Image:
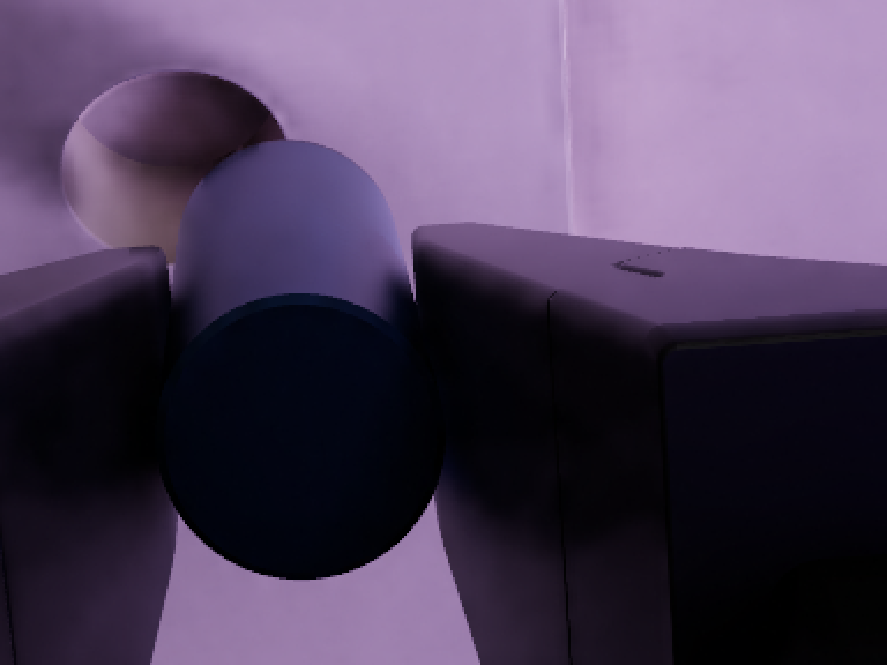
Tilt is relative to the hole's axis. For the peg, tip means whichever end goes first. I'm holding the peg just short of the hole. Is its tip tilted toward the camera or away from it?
Away from the camera.
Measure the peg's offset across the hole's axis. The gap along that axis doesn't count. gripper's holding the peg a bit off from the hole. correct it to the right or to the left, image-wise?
to the left
